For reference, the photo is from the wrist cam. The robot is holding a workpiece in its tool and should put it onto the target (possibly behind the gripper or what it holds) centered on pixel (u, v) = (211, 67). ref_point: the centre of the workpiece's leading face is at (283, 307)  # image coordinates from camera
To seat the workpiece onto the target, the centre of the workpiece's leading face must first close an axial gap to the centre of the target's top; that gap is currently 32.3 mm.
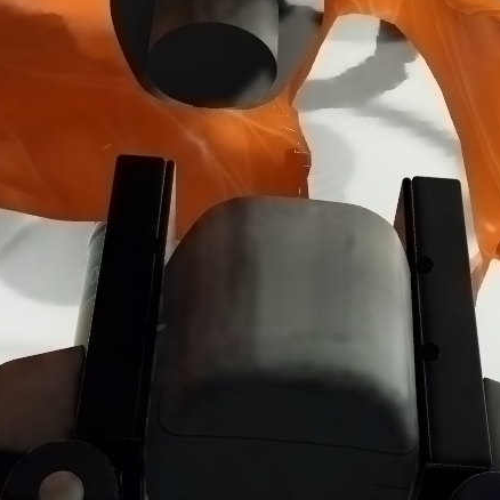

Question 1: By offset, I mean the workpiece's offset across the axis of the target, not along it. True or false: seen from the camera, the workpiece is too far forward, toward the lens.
False

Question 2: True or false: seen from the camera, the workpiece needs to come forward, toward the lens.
True

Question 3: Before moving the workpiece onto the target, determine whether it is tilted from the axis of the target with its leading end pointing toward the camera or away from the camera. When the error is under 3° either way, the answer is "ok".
ok

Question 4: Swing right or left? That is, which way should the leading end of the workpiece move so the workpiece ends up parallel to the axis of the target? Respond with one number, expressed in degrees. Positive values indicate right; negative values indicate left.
-1

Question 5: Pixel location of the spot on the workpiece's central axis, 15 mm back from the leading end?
(280, 428)

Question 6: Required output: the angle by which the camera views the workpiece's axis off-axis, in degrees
59

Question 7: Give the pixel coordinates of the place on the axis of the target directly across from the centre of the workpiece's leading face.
(195, 272)

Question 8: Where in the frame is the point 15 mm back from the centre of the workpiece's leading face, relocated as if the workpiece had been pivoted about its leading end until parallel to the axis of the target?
(281, 428)

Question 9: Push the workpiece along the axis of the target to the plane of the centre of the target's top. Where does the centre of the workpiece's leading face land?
(286, 103)

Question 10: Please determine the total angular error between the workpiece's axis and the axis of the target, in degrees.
1
